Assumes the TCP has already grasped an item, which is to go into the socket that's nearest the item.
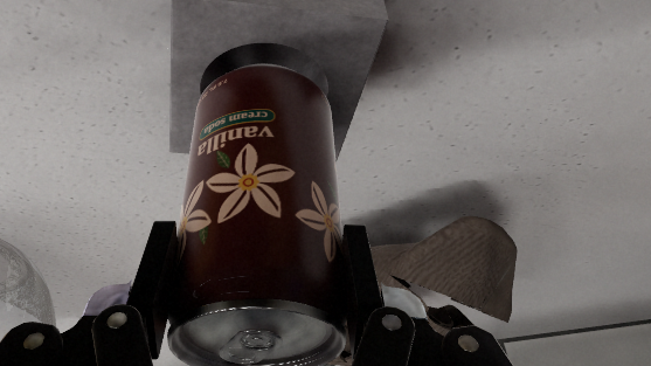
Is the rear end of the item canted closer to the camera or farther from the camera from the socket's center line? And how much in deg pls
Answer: 1.2° closer
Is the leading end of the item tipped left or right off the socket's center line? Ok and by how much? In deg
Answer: 1.2° right
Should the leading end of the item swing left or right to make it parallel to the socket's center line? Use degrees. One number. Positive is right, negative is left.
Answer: -1.2
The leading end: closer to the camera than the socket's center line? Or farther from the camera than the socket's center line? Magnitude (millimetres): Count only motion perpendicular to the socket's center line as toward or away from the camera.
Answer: 4.4 mm closer
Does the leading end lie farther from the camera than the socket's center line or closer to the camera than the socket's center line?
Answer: closer
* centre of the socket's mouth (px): (264, 92)
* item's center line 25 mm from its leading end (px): (263, 146)
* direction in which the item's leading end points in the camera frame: [-0.02, -0.71, 0.70]
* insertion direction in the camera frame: [-0.04, -0.73, 0.69]
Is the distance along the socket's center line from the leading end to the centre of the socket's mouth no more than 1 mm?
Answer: no
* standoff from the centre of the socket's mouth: 11.2 mm
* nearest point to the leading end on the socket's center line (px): (264, 109)
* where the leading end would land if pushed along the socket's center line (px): (264, 85)
